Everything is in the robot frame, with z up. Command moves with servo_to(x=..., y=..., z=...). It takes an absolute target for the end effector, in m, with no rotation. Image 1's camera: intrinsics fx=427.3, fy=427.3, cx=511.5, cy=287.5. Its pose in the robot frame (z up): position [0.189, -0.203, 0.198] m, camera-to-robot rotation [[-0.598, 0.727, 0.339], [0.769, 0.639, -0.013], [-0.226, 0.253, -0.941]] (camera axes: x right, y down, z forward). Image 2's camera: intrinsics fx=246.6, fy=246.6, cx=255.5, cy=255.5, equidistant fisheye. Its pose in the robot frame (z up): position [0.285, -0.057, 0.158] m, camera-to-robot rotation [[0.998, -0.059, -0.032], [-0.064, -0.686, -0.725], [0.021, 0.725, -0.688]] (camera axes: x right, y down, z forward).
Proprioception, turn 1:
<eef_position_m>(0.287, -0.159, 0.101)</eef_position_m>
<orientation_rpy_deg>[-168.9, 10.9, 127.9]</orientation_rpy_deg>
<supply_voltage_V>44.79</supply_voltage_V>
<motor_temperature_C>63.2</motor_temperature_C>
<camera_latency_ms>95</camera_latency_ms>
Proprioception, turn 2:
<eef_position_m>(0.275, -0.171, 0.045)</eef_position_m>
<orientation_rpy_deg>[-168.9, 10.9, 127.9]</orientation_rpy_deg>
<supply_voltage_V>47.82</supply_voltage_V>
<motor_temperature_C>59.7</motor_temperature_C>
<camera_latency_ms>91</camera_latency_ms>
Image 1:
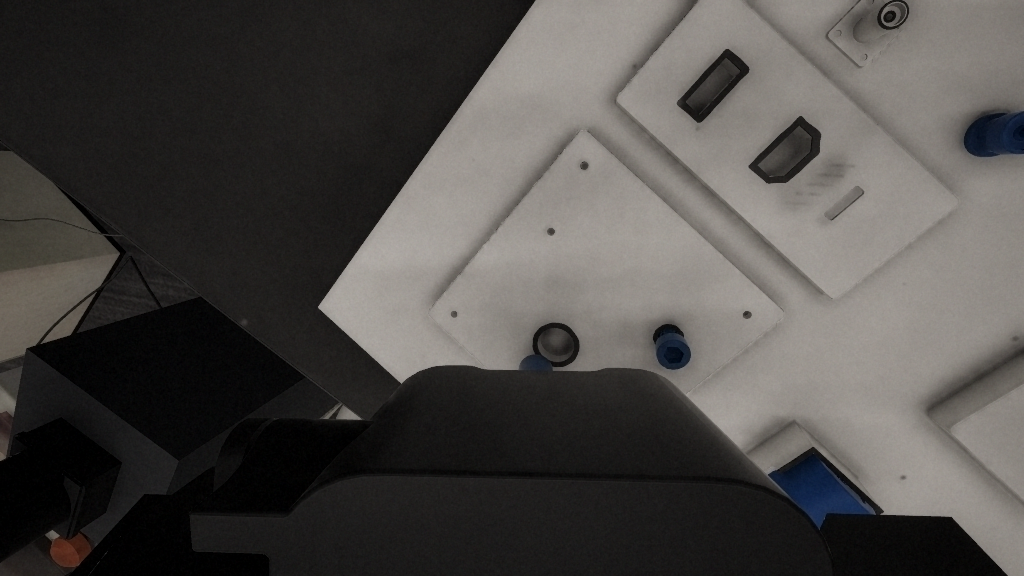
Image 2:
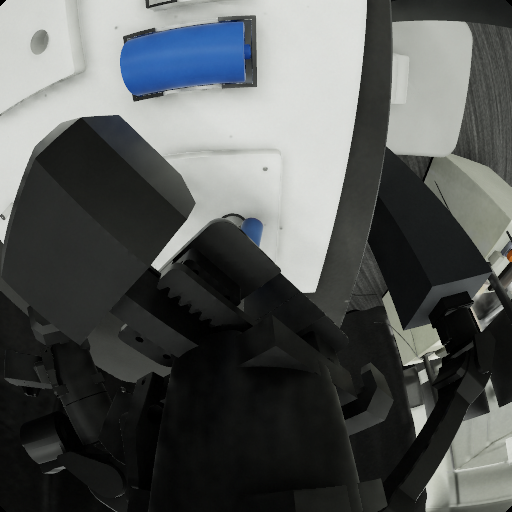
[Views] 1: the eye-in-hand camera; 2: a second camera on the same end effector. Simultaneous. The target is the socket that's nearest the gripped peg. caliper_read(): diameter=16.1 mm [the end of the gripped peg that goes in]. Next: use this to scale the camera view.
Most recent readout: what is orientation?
[-168.9, 10.9, 127.9]
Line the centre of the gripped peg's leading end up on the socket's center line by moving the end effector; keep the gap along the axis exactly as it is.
servo_to(x=0.260, y=-0.171, z=0.045)
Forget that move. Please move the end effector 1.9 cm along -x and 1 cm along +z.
servo_to(x=0.256, y=-0.171, z=0.055)
